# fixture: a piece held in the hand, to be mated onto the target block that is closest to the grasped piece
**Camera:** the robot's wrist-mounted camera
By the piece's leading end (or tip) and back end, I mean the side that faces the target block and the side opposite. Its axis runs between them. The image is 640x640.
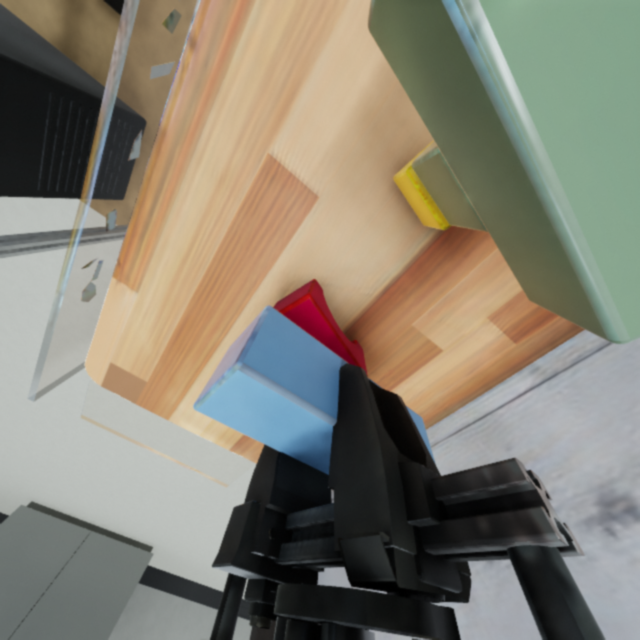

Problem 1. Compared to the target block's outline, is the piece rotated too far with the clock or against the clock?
against
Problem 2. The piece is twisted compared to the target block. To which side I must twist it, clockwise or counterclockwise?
Clockwise
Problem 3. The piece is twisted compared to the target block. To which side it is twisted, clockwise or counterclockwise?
Counterclockwise
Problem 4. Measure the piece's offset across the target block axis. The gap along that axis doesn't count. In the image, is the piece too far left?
No
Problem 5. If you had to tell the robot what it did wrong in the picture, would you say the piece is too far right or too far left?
I'd say it's too far right.
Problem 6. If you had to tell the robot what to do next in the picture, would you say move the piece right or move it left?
I'd say move it left.
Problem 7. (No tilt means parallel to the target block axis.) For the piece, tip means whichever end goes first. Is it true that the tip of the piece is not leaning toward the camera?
No
